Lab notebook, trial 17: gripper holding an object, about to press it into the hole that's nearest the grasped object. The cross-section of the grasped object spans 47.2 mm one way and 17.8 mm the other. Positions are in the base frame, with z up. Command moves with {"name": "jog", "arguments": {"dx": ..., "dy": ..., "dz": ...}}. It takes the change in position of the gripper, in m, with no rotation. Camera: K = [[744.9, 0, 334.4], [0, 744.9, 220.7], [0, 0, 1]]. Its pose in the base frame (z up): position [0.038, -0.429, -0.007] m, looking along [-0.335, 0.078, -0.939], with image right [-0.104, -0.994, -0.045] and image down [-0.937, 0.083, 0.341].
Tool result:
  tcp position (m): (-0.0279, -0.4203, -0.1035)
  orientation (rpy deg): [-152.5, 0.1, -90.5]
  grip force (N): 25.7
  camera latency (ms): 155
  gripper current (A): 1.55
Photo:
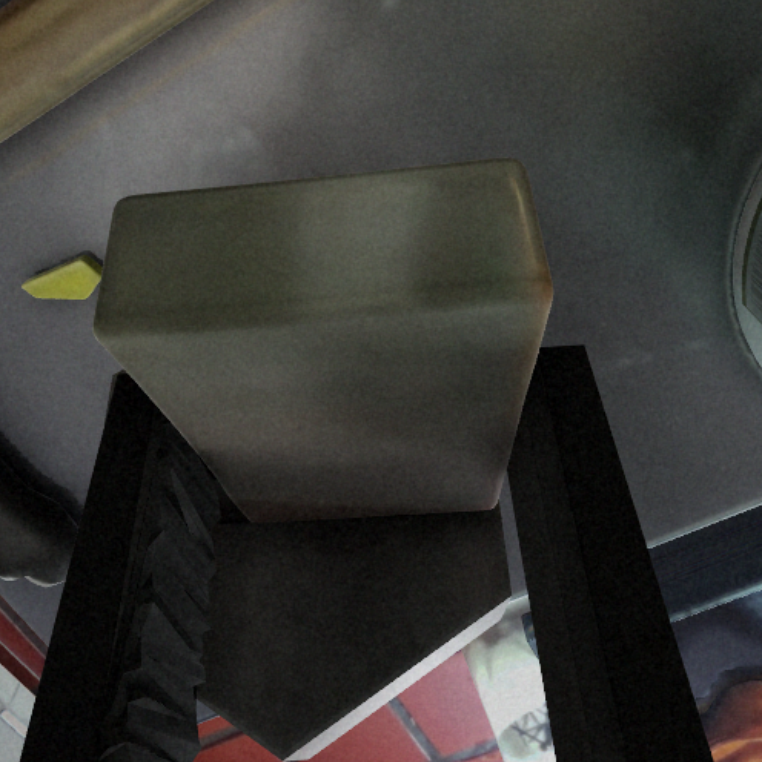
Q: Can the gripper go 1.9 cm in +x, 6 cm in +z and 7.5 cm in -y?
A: {"name": "jog", "arguments": {"dx": 0.0190, "dy": -0.0750, "dz": 0.0600}}
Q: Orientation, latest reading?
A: [-152.5, 0.1, -90.5]
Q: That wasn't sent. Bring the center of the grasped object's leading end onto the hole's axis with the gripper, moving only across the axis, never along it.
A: {"name": "jog", "arguments": {"dx": 0.0005, "dy": 0.0155, "dz": -0.0008}}
